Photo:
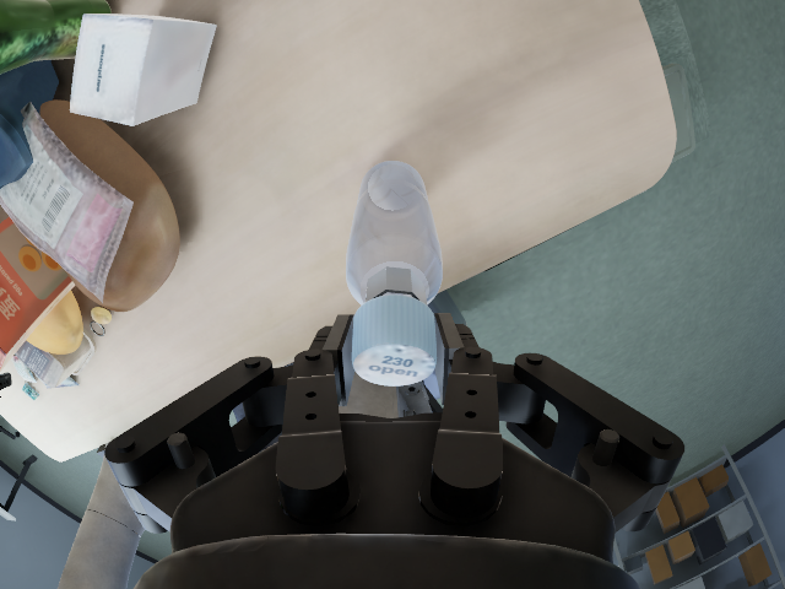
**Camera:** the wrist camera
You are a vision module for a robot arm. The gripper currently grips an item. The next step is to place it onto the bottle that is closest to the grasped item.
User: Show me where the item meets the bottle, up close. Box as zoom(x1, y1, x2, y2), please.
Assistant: zoom(330, 230, 490, 390)
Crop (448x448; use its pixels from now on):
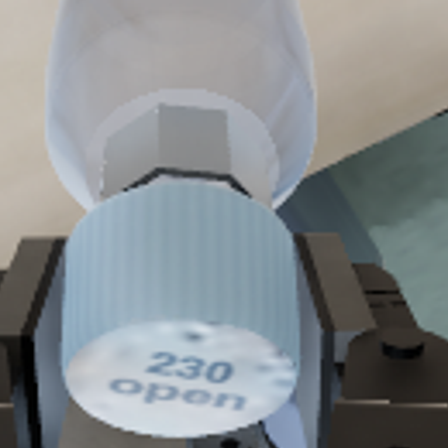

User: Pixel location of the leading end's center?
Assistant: x=180, y=255

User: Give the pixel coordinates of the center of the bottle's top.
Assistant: x=183, y=241

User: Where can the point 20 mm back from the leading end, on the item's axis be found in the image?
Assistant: x=180, y=369

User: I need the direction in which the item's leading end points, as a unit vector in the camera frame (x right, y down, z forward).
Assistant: [0.00, -0.75, 0.67]

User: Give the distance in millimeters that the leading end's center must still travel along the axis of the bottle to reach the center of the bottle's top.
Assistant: 6.5 mm

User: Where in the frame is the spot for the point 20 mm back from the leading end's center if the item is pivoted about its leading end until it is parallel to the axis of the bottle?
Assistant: x=182, y=348

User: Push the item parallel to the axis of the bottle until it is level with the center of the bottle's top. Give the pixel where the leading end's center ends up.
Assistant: x=180, y=228

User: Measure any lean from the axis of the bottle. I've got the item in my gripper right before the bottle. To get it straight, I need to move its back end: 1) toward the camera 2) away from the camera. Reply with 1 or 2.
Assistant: 1

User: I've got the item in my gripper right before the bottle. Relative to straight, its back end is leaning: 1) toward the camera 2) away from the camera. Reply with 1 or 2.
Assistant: 2

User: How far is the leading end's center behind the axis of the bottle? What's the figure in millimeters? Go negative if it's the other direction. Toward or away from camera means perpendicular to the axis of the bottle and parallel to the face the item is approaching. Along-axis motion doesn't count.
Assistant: -2.5

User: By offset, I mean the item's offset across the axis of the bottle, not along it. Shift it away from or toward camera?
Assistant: Away
